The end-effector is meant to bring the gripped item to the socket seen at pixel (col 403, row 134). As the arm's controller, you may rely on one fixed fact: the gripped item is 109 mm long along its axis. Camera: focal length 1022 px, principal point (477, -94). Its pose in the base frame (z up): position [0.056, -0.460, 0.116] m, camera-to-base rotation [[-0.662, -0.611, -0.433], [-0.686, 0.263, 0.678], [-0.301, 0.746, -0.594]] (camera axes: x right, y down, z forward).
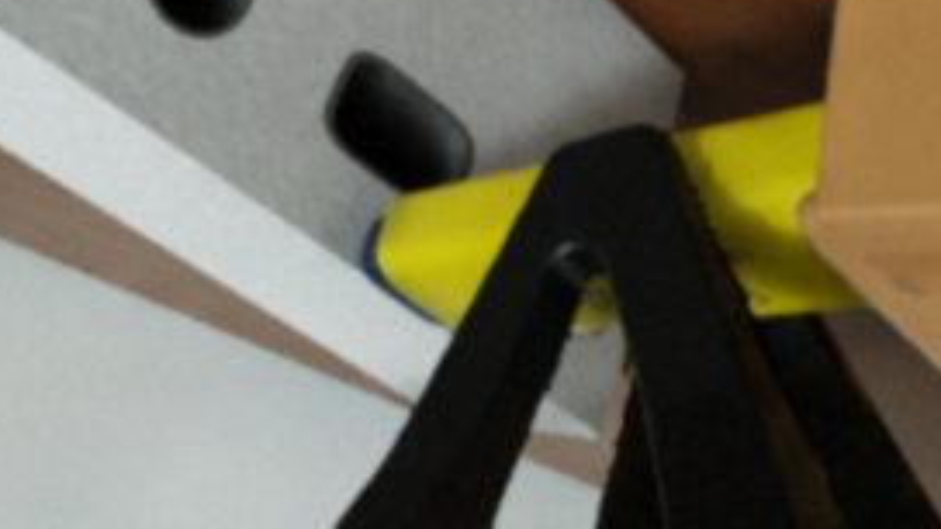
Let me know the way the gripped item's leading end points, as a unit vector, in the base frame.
[0.04, 0.99, 0.11]
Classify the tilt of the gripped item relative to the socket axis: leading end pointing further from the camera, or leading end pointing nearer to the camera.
Nearer
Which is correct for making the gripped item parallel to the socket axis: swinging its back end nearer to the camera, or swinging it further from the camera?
Nearer
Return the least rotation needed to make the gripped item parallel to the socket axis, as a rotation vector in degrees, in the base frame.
[-6, 0, 3]
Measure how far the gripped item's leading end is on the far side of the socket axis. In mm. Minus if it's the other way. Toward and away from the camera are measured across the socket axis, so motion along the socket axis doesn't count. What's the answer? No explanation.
-5.8
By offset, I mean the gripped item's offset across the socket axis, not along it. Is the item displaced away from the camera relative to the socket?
No
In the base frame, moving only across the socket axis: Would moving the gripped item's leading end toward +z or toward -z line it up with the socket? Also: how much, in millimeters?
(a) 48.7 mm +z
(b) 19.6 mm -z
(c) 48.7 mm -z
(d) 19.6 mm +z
b
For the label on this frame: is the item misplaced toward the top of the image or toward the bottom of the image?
Bottom
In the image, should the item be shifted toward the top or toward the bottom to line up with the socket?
Toward the top
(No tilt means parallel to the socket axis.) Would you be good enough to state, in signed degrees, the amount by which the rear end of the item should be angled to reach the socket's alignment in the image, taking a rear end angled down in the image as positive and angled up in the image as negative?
+4°
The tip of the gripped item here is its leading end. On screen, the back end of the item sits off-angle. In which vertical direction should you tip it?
Down
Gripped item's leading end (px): (404, 273)
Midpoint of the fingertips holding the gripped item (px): (677, 214)
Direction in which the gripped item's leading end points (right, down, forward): [-0.74, 0.32, 0.59]
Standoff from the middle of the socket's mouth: 4.6 mm
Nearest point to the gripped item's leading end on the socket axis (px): (423, 130)
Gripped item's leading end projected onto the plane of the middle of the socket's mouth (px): (383, 273)
